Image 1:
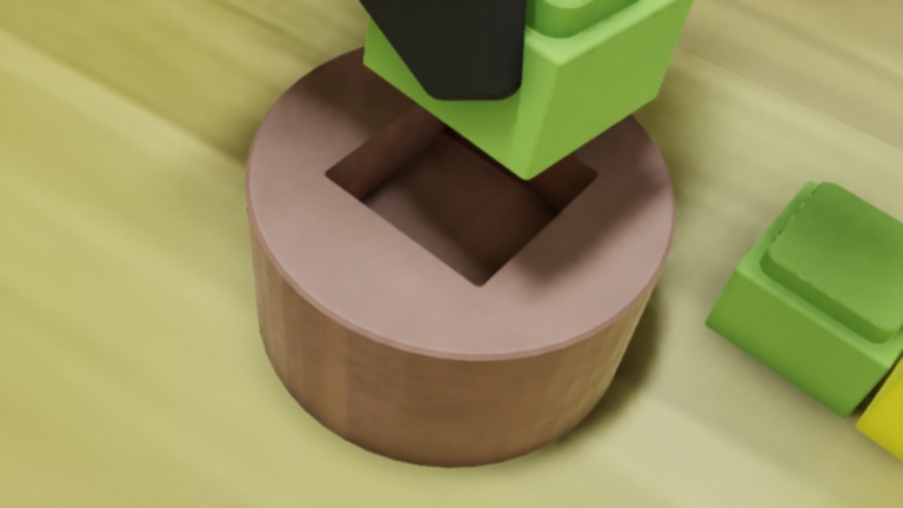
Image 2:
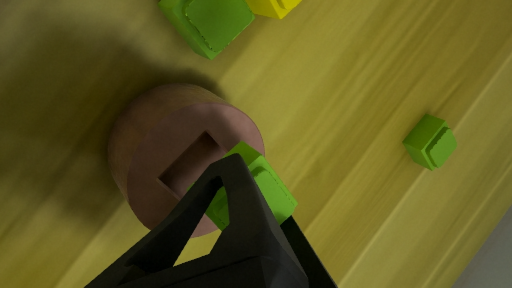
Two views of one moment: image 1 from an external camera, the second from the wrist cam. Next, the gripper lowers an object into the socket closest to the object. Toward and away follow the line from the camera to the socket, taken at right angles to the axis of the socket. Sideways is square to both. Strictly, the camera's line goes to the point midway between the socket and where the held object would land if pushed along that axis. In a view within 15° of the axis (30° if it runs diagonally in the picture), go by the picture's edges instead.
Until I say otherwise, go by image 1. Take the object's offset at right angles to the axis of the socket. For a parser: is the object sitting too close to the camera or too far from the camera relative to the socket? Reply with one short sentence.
It is too close to the camera.
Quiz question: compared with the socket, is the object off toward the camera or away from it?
Toward it
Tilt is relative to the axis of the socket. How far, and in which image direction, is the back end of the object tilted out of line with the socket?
2.6° to the right
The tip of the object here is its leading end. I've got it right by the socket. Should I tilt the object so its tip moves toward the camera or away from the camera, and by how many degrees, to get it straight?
Tip away from the camera, 6.4°
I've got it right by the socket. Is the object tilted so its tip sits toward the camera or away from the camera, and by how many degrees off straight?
Tip toward the camera, 6.4°
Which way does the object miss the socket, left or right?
right
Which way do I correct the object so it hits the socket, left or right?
left
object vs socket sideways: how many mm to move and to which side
4.8 mm, left
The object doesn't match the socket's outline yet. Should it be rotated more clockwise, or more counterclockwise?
It should be rotated more counterclockwise.
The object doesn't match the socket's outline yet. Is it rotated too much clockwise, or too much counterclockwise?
It's rotated too much clockwise.
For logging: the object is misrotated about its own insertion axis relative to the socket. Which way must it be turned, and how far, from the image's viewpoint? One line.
counterclockwise 3.9 degrees
